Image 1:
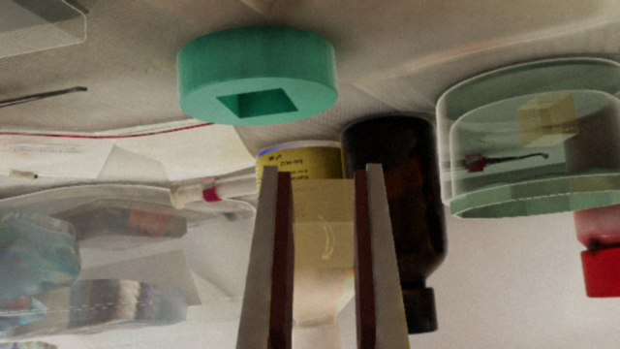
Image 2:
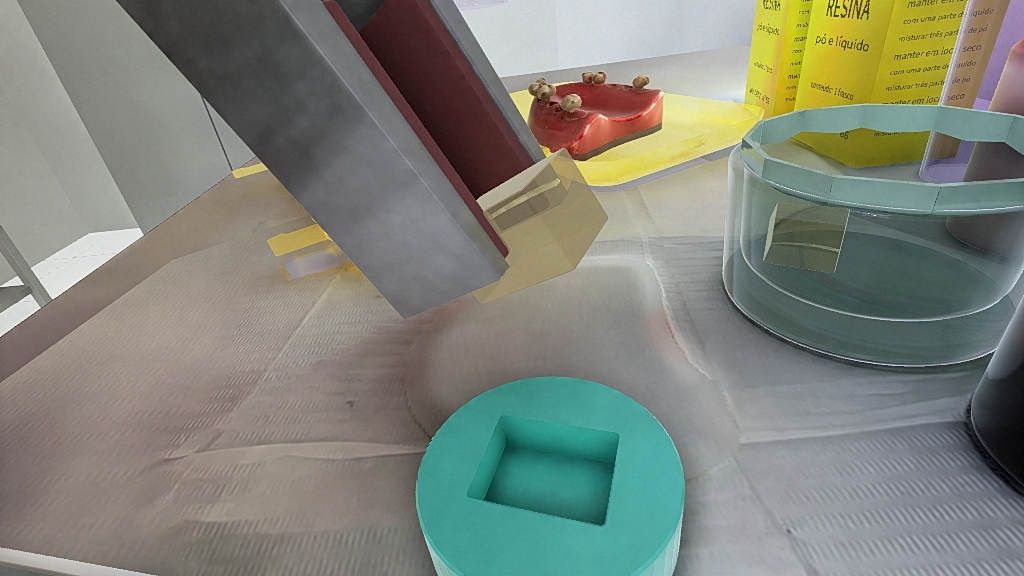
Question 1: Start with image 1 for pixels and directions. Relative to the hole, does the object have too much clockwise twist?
Yes.
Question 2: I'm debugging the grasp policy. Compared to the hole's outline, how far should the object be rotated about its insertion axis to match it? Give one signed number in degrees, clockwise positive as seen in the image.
-10.7°
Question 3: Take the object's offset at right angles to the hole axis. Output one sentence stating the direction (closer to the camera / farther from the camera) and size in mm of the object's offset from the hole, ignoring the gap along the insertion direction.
The object is 5.2 mm closer to the camera.
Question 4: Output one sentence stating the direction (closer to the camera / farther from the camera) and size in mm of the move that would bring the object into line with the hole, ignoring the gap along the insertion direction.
Move it 5.2 mm farther from the camera.
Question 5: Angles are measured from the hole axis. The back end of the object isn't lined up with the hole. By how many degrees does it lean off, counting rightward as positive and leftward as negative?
-4.5°
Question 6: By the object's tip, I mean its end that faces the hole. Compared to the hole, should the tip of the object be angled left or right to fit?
Left.
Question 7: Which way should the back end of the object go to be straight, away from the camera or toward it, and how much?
Away from the camera, 29.5 degrees.
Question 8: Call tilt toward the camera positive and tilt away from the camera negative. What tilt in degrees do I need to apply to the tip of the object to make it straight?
+29.5°
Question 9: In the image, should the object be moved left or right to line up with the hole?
Left
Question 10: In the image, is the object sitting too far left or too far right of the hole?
Right
